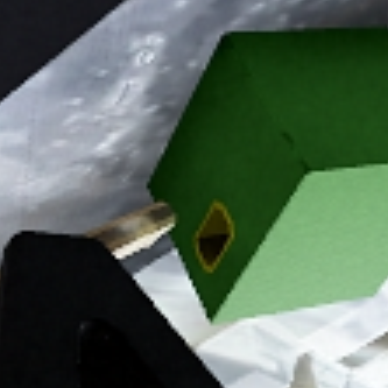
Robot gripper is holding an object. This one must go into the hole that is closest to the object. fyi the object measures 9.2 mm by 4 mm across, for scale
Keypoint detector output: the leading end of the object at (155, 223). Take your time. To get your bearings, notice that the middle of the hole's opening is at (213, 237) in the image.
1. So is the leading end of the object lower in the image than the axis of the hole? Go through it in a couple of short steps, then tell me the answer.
Leading end at (155, 223), hole at (213, 237)
Gap along the axis ≈ 13.6 mm
Pushed straight in, it lands at (227, 214)
Its miss has a component of 21.2 px up in the image
Scale that way ≈ 6.24 px/mm
Offset = 21.2 / 6.24 = 3.4 mm
Final answer: no

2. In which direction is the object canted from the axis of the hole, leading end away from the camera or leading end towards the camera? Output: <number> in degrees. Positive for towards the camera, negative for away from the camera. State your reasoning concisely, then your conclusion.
If it were straight, the object would be seen about 62° from end-on
It's seen about 43° from end-on
Its rear end leans 62 - 43 = 19° towards the camera, so its leading end points away from the camera
Final answer: -19

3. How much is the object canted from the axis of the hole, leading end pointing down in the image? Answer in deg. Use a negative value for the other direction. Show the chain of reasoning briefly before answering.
Leading end at (155, 223)
10 mm back along its center line: (114, 241)
If it were straight, that would be at (99, 230)
The difference has a component of 13.0 px down in the image
At about 6.77 px/mm, that's 13.0 / 6.77 = 1.9 mm
Its rear end leans asin(1.9 / 10) = 11° that way, so its leading end points up in the image
Final answer: -11

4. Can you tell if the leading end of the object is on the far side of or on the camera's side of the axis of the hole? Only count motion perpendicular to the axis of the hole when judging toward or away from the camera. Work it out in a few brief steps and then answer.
Leading end at (155, 223), hole at (213, 237)
Gap along the axis ≈ 13.6 mm
Pushed straight in, it lands at (227, 214)
Its miss has a component of 18.0 px towards the camera
Scale that way ≈ 3.16 px/mm
Offset = 18.0 / 3.16 = 5.7 mm
Final answer: camera's side

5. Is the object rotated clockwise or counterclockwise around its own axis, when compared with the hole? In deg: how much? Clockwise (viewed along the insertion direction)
Unclear from this view: probably between 27° clockwise and 1° counterclockwise. I'd look again from closer, or from another side.

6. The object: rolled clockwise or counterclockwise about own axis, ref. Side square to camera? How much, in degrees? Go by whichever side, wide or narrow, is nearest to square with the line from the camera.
Can't tell exactly from this view: probably between 7° counterclockwise and 34° counterclockwise. I'd look again from closer, or from another side.

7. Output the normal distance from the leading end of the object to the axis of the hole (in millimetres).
6.6 mm
